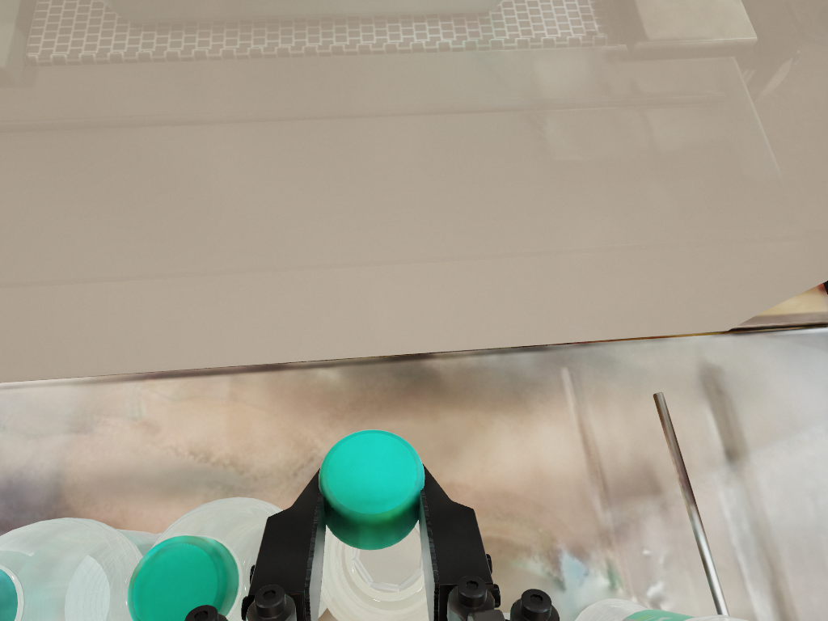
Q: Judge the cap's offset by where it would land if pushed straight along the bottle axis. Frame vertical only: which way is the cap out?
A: Toward the top

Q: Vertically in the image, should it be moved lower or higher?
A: Lower

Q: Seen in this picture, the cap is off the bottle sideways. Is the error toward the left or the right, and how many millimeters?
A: Toward the left, 6 mm

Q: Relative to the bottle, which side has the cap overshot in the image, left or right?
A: Left

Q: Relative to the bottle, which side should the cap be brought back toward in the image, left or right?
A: Right

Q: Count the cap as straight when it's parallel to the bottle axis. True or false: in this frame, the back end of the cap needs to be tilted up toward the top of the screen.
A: False

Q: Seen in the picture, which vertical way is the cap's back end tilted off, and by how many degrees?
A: Up, 22°

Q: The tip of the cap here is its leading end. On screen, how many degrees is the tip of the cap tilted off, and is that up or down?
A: 22°, down
